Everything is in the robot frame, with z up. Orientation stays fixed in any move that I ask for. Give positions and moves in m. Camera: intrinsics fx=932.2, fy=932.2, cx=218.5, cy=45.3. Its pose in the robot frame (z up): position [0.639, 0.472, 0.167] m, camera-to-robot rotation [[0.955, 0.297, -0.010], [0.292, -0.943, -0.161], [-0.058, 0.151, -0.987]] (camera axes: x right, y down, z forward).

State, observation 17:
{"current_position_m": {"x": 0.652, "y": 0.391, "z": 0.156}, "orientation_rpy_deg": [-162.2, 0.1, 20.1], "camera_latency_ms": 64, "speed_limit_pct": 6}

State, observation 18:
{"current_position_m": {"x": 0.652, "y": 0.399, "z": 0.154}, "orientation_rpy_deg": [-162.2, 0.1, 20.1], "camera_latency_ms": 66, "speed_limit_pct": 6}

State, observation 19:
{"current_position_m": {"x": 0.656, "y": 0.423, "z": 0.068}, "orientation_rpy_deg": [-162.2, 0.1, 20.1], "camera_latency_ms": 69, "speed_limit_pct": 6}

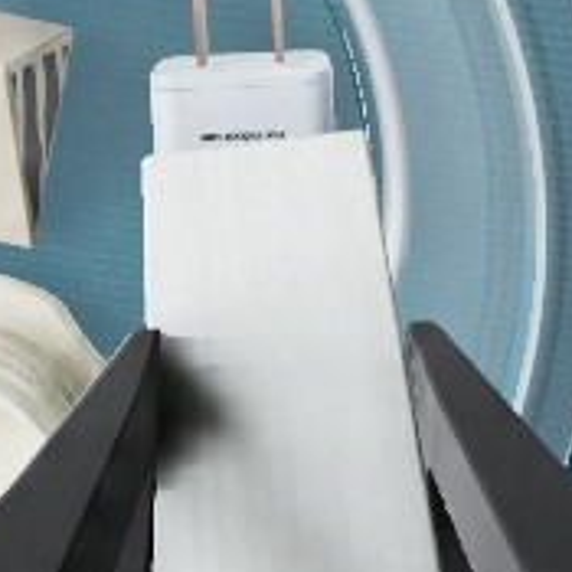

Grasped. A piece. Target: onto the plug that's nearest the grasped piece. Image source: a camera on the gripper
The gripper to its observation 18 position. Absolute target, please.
{"x": 0.652, "y": 0.399, "z": 0.154}
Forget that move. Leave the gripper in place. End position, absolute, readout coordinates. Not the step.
{"x": 0.656, "y": 0.423, "z": 0.068}
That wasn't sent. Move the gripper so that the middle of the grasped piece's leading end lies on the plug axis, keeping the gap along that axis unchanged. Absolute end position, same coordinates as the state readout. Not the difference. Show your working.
Now at {"x": 0.656, "y": 0.423, "z": 0.068}
Move by {"x": -0.005, "y": 0.001, "z": 0.000}
x: 0.656 - 0.005 = 0.651
y: 0.423 + 0.001 = 0.424
z: 0.068 + 0.000 = 0.068
So: {"x": 0.651, "y": 0.424, "z": 0.068}
